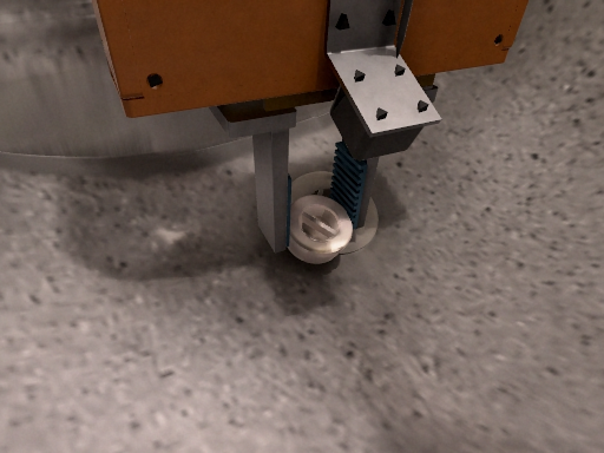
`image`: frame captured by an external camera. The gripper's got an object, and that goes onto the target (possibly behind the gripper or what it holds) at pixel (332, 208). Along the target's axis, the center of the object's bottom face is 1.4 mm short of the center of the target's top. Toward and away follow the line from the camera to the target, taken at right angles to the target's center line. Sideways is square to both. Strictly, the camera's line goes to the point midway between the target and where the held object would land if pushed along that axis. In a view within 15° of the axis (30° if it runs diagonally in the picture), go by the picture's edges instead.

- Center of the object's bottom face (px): (312, 238)
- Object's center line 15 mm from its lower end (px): (319, 223)
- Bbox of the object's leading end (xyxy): [283, 213, 341, 264]
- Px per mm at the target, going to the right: 1.7
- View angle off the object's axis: 32 degrees
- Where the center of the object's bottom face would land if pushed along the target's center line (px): (312, 239)
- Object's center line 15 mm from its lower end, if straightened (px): (319, 223)
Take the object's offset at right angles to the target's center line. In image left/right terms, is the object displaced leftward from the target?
Yes
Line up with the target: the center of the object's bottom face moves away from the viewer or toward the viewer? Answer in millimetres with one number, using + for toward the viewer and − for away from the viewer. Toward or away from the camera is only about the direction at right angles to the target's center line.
-25.6
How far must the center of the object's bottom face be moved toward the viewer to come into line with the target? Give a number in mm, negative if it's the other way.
-25.6
